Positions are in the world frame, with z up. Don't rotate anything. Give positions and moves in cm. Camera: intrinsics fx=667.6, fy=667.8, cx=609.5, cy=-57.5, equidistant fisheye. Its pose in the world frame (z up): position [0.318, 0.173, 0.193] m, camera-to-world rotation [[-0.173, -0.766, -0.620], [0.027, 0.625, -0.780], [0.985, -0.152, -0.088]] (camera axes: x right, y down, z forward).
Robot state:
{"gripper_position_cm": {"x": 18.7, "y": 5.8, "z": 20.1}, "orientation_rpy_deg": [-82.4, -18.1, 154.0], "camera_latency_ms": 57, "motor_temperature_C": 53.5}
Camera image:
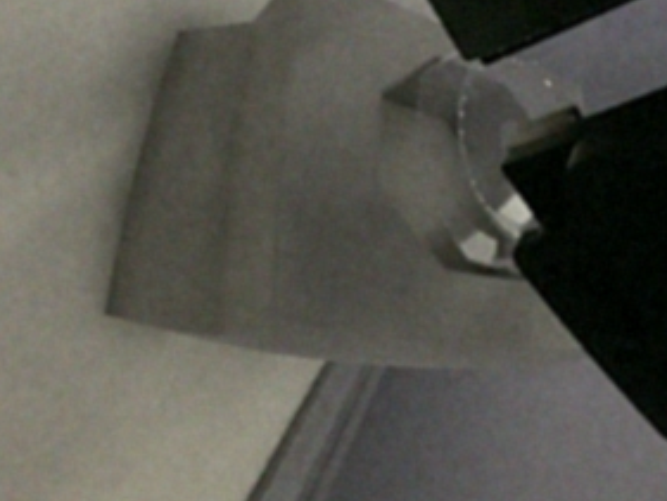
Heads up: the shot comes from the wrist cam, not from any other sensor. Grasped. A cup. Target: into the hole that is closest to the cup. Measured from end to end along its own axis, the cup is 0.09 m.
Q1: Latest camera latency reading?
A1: 57 ms
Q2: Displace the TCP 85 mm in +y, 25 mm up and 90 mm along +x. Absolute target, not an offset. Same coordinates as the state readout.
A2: {"x": 27.7, "y": 14.3, "z": 22.6}
